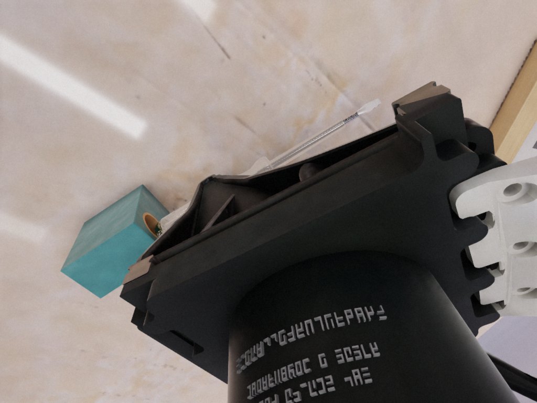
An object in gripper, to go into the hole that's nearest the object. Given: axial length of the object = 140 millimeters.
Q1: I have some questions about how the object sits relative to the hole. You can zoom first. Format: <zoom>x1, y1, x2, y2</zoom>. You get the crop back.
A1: <zoom>100, 190, 200, 290</zoom>
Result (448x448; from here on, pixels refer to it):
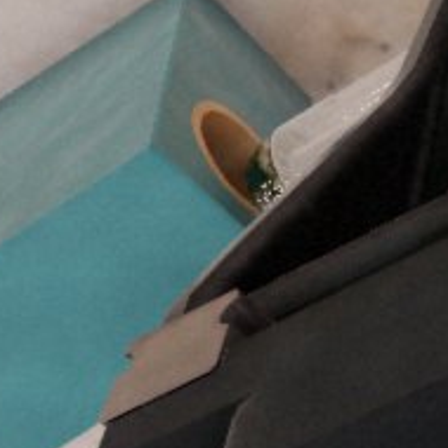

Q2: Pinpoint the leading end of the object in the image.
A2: (271, 197)

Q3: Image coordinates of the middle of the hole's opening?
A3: (243, 163)

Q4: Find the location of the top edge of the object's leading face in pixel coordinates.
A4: (243, 156)

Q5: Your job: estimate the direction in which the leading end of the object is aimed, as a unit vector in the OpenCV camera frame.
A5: [-0.85, 0.50, 0.13]

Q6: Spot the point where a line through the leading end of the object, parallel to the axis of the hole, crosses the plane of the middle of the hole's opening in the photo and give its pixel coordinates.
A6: (255, 207)

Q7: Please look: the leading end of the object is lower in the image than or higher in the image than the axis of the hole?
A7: Lower

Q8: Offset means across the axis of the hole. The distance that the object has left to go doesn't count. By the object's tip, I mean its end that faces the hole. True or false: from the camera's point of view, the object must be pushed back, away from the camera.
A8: True

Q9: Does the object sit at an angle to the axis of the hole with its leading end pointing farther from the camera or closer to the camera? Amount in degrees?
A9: 6.2° farther

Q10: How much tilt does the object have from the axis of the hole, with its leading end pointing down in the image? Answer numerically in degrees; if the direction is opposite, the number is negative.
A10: -1.6
